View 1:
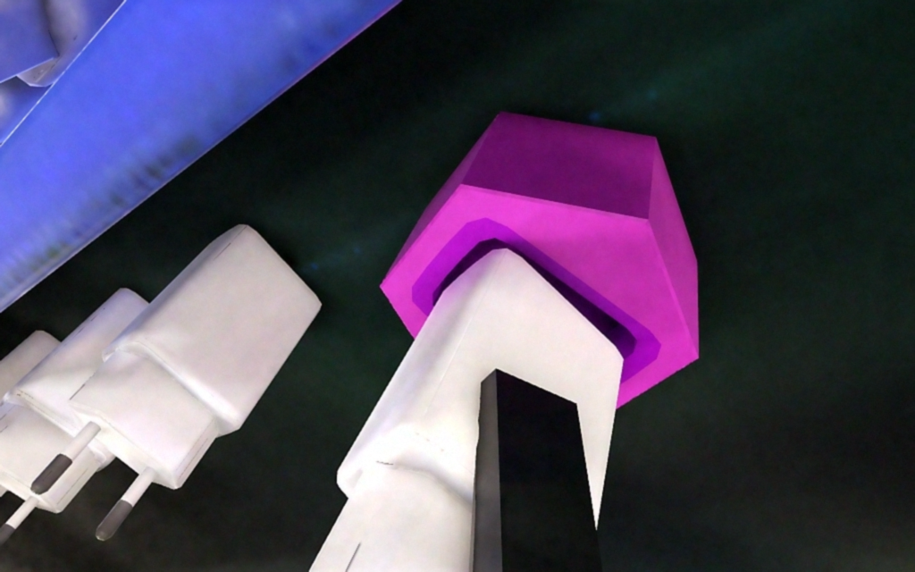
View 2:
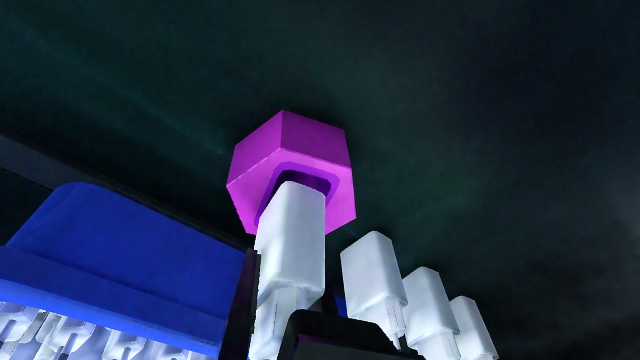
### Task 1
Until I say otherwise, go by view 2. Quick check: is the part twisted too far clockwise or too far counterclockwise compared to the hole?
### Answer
clockwise

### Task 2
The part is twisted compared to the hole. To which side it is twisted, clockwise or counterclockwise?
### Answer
Clockwise

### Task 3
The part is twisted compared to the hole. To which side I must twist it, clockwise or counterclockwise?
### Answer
Counterclockwise

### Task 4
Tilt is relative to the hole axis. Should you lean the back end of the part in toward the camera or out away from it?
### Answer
toward

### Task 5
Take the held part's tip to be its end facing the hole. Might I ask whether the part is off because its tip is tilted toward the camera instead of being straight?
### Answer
Yes

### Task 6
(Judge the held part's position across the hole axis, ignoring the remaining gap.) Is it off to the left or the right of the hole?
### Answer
left

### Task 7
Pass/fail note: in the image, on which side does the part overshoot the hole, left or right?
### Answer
Left

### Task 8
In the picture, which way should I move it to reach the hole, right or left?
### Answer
right

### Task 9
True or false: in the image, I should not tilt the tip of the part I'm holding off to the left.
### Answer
False

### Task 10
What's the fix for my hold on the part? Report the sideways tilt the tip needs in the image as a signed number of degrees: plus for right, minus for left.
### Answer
-3.9°

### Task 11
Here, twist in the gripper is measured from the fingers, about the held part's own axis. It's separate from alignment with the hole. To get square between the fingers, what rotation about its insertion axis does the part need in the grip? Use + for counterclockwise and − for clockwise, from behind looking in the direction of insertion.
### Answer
7.6°

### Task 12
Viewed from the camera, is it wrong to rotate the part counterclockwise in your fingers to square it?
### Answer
No

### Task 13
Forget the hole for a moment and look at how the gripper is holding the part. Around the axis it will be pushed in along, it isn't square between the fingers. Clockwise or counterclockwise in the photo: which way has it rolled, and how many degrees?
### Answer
clockwise, 7.6 degrees
